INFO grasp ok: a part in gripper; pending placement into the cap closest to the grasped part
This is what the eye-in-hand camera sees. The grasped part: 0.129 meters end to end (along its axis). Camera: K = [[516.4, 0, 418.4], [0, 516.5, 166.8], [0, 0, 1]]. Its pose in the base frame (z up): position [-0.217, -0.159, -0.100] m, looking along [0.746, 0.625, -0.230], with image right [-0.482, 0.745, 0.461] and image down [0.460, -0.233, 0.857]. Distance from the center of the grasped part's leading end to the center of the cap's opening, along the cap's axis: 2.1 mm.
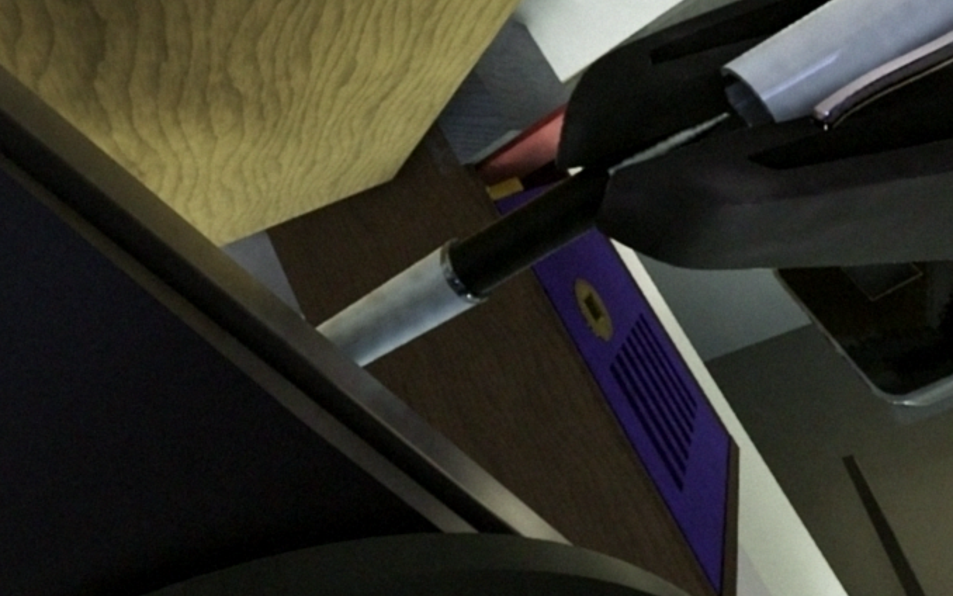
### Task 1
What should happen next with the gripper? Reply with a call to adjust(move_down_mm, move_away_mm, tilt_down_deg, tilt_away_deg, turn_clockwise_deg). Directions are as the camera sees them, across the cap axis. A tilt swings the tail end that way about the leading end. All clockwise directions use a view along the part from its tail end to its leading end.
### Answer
adjust(0.0, 0.7, -1, -15, 0)

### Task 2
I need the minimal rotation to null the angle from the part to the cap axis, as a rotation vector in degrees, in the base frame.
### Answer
[0, 0, -15]

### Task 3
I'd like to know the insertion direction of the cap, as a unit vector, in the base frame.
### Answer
[-0.82, 0.57, -0.03]
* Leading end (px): [729, 114]
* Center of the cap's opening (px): [747, 103]
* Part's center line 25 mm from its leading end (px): [535, 229]
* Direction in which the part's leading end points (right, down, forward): [0.69, -0.53, -0.49]
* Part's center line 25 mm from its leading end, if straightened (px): [520, 235]
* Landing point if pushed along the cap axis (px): [749, 102]
